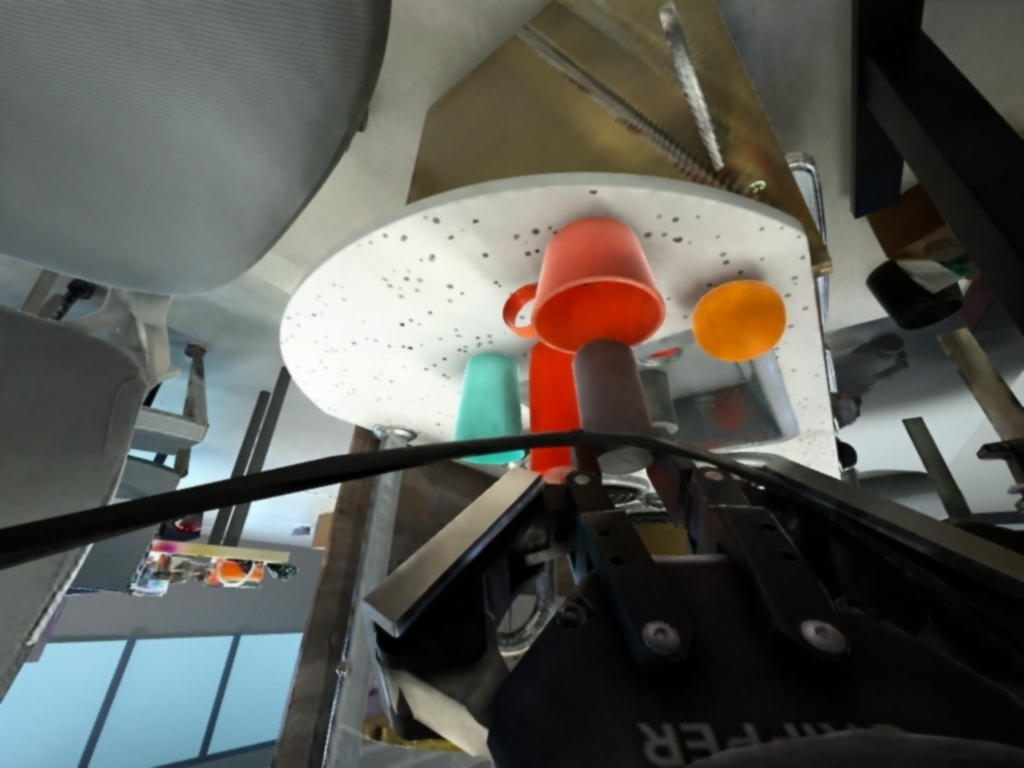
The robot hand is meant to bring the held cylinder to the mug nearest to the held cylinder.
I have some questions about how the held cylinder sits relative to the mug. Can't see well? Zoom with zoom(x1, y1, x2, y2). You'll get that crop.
zoom(450, 240, 730, 520)
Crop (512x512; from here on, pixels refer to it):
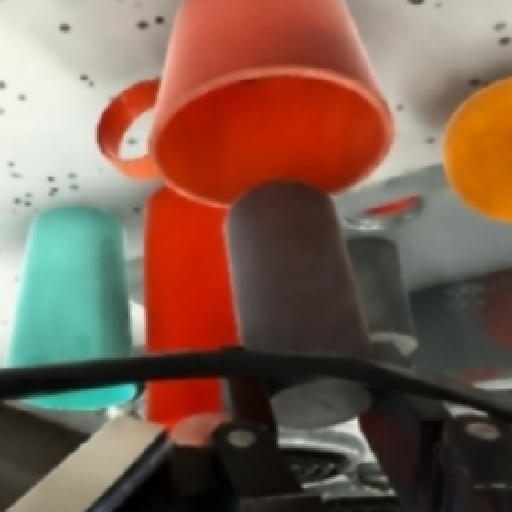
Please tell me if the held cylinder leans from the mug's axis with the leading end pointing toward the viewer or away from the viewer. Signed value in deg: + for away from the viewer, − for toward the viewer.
9
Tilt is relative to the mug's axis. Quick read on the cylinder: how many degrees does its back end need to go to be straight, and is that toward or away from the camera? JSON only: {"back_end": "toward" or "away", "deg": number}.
{"back_end": "away", "deg": 9}
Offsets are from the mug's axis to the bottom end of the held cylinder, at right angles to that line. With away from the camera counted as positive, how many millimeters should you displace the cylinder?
-12.4 mm
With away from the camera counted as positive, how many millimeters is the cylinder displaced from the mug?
12.4 mm
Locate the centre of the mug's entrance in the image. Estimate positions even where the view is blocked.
(267, 149)
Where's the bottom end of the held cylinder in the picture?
(277, 209)
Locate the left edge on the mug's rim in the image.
(157, 161)
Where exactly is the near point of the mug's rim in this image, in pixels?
(261, 75)
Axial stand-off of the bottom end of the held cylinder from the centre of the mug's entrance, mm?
9.6 mm
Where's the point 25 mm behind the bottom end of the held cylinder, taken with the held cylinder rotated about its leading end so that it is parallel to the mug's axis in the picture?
(284, 300)
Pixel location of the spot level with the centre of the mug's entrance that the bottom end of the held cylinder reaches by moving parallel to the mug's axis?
(274, 177)
